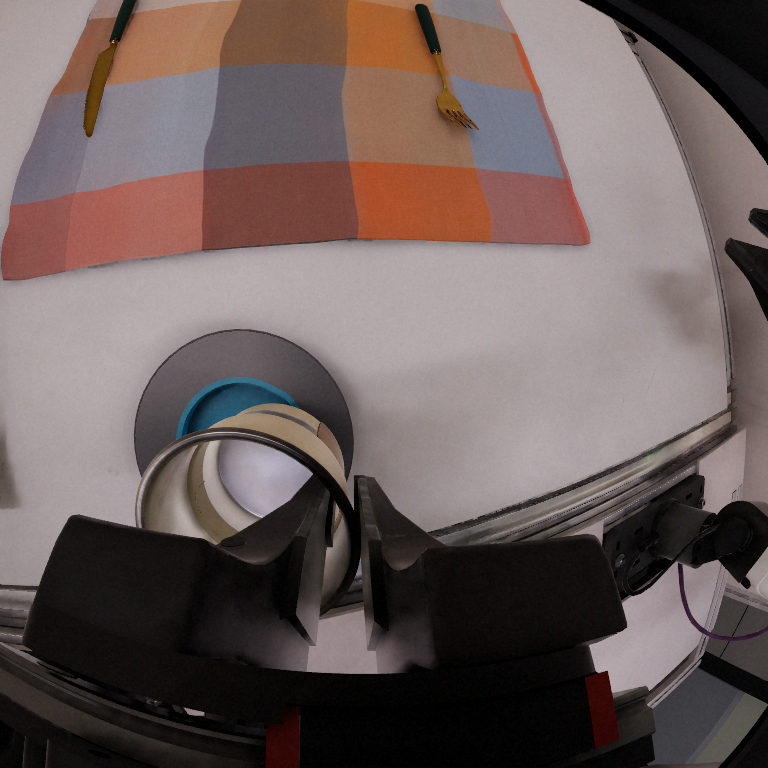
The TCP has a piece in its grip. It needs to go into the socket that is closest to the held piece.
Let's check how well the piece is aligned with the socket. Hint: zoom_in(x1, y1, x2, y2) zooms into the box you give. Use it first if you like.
zoom_in(120, 280, 470, 630)
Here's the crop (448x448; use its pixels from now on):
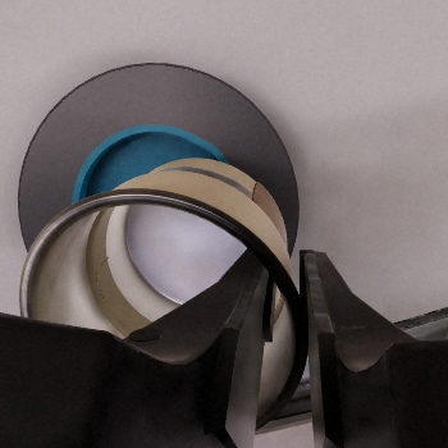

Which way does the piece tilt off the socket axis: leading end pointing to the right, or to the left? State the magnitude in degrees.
10 degrees right

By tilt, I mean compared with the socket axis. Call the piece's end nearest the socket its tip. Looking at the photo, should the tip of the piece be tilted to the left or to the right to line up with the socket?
To the left.

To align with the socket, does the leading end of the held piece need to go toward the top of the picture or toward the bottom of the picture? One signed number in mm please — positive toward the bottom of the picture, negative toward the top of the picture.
-9

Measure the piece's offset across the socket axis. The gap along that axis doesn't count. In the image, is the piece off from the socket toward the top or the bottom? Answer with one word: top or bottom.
bottom

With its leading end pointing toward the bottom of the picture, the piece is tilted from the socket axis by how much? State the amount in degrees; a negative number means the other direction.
-7

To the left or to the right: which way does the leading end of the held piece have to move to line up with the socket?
Left

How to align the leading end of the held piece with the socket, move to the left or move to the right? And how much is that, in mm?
20 mm left
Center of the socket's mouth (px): [154, 211]
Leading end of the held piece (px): [201, 237]
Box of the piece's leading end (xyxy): [126, 159, 280, 308]
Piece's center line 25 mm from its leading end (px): [190, 260]

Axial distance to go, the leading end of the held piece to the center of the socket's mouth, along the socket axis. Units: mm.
Can't tell exactly from nearly end-on: roughly 8 to 31 mm. A look from the side would help.
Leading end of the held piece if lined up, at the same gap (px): [152, 217]
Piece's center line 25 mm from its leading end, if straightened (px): [202, 252]
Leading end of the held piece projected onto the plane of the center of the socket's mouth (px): [201, 230]
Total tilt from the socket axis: 12 degrees
